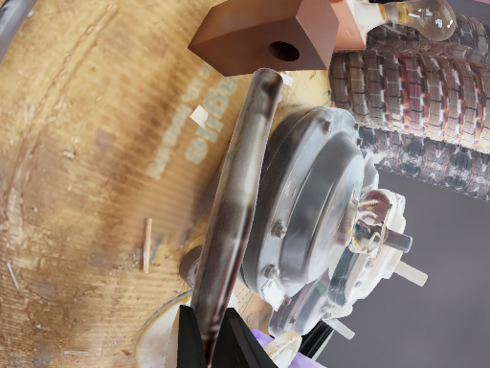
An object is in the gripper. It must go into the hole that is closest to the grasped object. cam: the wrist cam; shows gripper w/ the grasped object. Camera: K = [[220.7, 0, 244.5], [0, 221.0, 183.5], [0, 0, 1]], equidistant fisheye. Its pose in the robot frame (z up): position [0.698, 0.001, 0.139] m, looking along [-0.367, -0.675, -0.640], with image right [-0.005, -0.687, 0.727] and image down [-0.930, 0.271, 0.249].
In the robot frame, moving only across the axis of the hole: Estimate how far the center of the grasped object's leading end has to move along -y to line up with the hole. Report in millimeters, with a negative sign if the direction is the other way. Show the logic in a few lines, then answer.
Move right ≈ 2.6 mm, along [-0.34, -0.59, 0.73]
Move farther from the camera ≈ 0.5 mm, along [-0.36, -0.64, -0.68]
y: 2.6 × -0.59 + 0.5 × -0.64 = -1.9 mm
Answer: 1.9
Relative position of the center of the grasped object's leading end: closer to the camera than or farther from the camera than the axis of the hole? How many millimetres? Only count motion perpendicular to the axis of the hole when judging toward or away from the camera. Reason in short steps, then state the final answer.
Leading end at (268, 75), hole at (283, 51)
Gap along the axis ≈ 15.8 mm
Pushed straight in, it lands at (278, 49)
Its miss has a component of 0.6 px closer to the camera
Scale that way ≈ 1.18 px/mm
Offset = 0.6 / 1.18 = 0.5 mm
Answer: closer, 0.5 mm
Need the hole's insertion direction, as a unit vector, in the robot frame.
[0.87, -0.49, 0.00]
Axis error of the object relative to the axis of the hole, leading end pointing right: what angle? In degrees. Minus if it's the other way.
-5
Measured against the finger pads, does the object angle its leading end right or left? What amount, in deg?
left, 2°
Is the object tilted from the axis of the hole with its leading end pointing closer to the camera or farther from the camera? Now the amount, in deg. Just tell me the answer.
farther, 10°
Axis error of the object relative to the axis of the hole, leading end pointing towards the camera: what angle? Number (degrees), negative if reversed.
-10
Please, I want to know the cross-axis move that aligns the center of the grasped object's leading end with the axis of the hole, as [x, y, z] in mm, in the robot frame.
[-1.1, -1.9, 1.6]
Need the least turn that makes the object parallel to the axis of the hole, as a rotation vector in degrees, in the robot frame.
[-5, -9, 4]
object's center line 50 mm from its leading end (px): (241, 182)
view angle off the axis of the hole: 54°
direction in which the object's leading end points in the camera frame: [0.24, -0.96, 0.18]
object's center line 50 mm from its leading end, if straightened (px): (229, 181)
